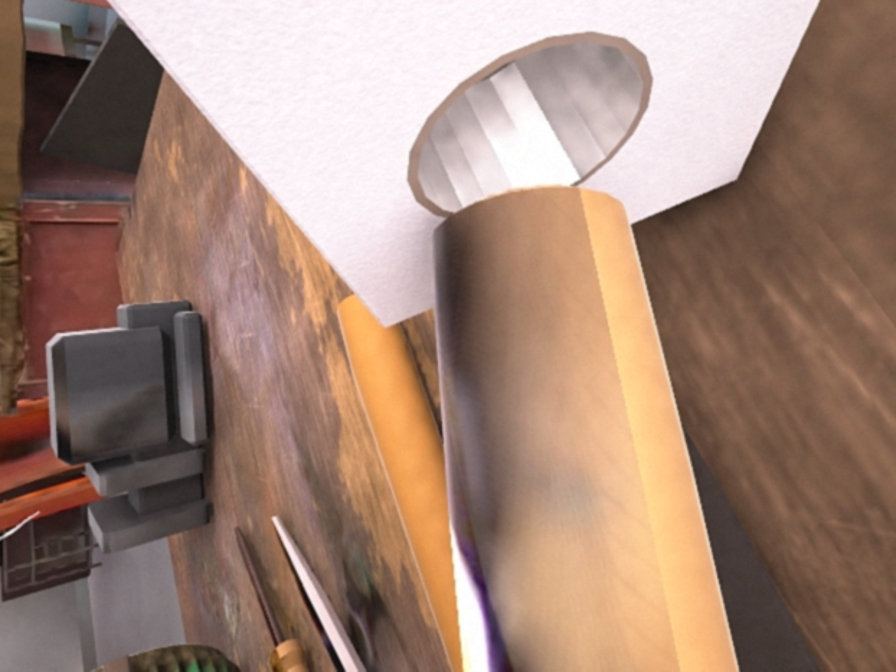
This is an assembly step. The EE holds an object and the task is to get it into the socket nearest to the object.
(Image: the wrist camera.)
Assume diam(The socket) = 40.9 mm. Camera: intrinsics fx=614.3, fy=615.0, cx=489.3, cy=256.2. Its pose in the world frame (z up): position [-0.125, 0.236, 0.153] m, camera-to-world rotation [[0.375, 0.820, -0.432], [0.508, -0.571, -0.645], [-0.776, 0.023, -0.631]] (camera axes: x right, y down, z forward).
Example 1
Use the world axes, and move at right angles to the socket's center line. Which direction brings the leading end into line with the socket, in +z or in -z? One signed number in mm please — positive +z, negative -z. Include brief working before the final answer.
Move right ≈ 7.3 mm, along [0.00, 0.78, -0.62]
Move away from the camera ≈ -8.5 mm, along [0.00, -0.62, -0.78]
z: 7.3 × -0.62 + -8.5 × -0.78 = 2.1 mm
Answer: 2.1
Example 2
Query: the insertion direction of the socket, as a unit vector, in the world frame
[-1.00, 0.00, 0.00]
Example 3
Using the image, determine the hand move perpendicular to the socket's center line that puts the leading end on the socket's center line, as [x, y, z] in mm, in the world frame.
[0.0, 11.0, 2.1]
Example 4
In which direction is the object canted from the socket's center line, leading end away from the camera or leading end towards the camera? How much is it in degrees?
1° towards
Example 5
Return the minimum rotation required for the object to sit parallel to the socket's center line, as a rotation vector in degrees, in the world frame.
[0, 9, 13]
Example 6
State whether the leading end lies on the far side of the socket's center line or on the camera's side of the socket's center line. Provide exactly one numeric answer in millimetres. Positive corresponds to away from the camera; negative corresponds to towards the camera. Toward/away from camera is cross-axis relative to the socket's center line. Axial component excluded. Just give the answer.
8.5
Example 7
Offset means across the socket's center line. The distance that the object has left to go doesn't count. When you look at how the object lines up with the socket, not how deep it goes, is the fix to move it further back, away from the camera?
No
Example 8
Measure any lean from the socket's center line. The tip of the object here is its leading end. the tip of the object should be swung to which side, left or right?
left
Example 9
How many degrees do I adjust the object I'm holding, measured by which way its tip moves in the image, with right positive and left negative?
-16°
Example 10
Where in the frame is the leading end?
(526, 219)
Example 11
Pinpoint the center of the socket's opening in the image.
(532, 141)
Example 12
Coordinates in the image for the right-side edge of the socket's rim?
(642, 81)
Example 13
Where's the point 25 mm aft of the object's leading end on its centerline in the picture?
(548, 357)
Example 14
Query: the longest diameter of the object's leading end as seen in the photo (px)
170
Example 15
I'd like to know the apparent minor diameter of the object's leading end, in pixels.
70
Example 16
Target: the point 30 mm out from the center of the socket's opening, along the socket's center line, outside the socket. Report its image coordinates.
(614, 290)
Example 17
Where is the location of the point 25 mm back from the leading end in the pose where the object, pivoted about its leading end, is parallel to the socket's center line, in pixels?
(588, 342)
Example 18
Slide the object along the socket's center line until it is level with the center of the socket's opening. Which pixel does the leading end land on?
(508, 183)
